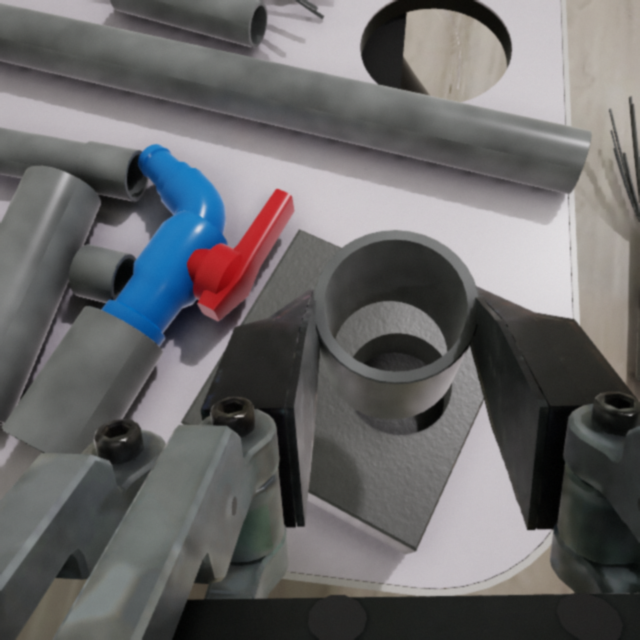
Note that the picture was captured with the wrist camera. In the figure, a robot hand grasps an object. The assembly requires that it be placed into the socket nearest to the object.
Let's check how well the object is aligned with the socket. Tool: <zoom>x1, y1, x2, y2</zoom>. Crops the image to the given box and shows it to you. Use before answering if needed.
<zoom>210, 260, 520, 570</zoom>
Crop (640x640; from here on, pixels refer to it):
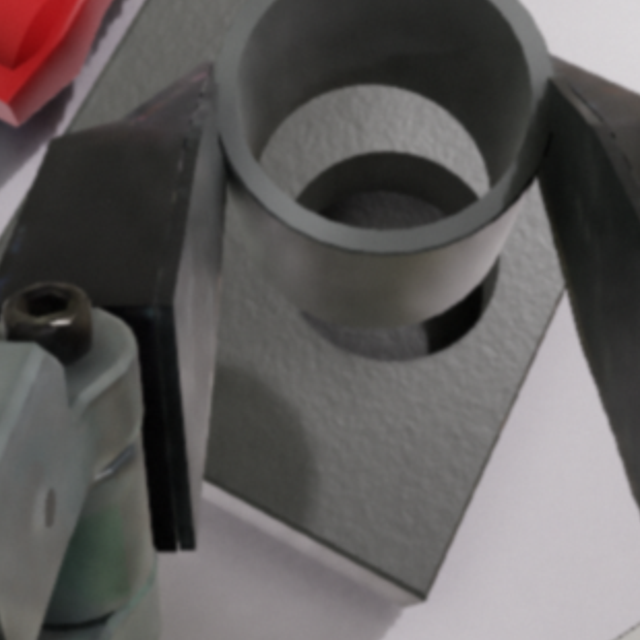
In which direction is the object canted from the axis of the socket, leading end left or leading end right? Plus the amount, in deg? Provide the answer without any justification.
Right, 1°
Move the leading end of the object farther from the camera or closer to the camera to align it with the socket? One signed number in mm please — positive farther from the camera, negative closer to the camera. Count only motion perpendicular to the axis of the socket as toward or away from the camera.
6.6
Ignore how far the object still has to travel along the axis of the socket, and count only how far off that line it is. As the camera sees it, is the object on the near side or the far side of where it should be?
the near side
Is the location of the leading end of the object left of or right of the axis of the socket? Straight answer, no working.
Left
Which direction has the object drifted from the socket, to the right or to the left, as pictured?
It has drifted to the left.
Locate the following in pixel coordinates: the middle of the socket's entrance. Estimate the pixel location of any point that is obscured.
[389, 253]
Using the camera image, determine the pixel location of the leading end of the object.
[371, 193]
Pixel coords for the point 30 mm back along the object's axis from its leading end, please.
[381, 100]
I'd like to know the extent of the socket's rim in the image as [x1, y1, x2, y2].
[281, 151, 499, 360]
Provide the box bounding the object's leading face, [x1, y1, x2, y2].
[234, 67, 509, 329]
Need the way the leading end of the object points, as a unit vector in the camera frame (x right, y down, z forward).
[0.07, 0.35, 0.93]
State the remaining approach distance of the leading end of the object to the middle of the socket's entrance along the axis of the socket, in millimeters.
45.3 mm
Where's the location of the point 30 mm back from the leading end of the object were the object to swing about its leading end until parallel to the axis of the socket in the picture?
[385, 94]
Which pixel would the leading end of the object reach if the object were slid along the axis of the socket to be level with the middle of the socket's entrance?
[357, 289]
